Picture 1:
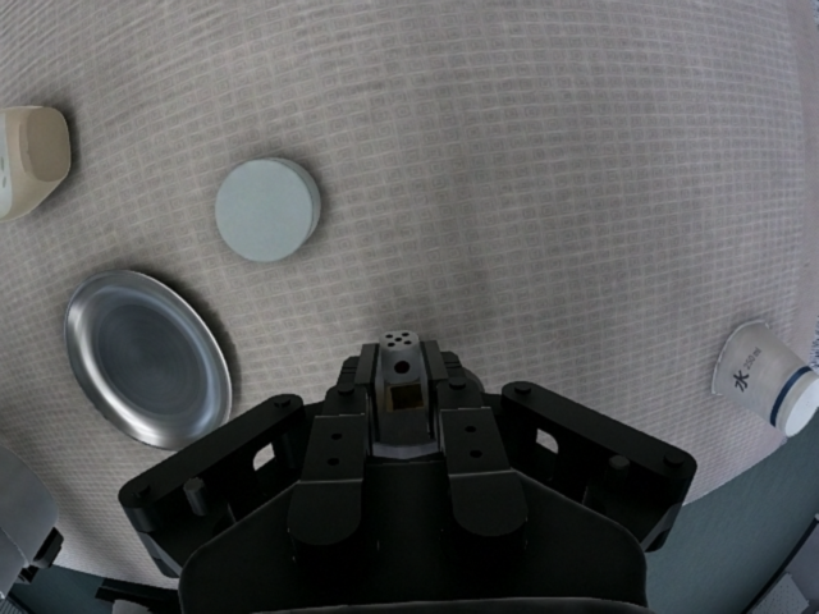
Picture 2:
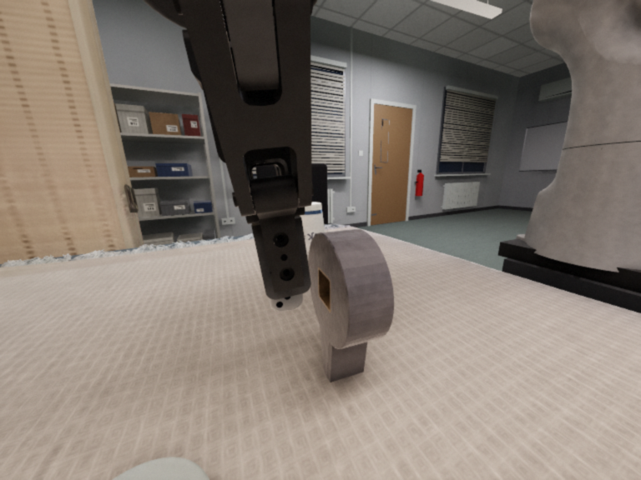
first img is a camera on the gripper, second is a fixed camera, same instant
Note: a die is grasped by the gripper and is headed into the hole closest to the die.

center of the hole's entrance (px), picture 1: [410, 395]
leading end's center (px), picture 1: [400, 373]
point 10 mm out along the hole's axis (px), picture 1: [407, 377]
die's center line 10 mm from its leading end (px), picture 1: [399, 353]
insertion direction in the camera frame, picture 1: [0.13, 0.92, 0.38]
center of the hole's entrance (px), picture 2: [324, 288]
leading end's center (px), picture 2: [300, 289]
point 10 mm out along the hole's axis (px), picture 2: [307, 291]
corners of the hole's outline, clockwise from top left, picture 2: [318, 268], [329, 281], [330, 310], [319, 295]
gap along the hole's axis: 14.7 mm
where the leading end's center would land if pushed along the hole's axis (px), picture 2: [325, 285]
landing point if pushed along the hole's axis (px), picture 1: [405, 401]

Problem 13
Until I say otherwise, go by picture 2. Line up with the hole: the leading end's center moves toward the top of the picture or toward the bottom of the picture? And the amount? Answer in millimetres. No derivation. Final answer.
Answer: 1.9 mm down

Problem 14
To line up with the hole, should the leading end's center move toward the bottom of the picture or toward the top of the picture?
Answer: down

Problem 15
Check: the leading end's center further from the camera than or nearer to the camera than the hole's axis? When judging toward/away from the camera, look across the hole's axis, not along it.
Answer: nearer

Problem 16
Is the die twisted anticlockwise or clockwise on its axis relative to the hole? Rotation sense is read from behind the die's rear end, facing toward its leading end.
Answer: anticlockwise

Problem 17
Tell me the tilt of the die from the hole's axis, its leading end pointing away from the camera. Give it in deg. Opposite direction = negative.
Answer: -2.6

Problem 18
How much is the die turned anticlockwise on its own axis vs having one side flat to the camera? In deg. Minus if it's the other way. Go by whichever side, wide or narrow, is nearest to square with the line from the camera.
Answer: -20.4

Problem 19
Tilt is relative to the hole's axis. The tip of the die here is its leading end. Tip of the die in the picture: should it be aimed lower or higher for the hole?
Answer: higher

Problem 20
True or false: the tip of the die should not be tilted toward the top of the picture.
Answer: False

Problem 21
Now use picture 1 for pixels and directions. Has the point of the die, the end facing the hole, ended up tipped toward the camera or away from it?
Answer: Away from it

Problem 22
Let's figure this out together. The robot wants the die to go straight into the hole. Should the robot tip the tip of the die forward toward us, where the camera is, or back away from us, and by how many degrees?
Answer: Forward toward us, 3.7 degrees.

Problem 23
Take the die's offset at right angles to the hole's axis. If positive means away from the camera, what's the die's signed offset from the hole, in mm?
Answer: -3.3 mm
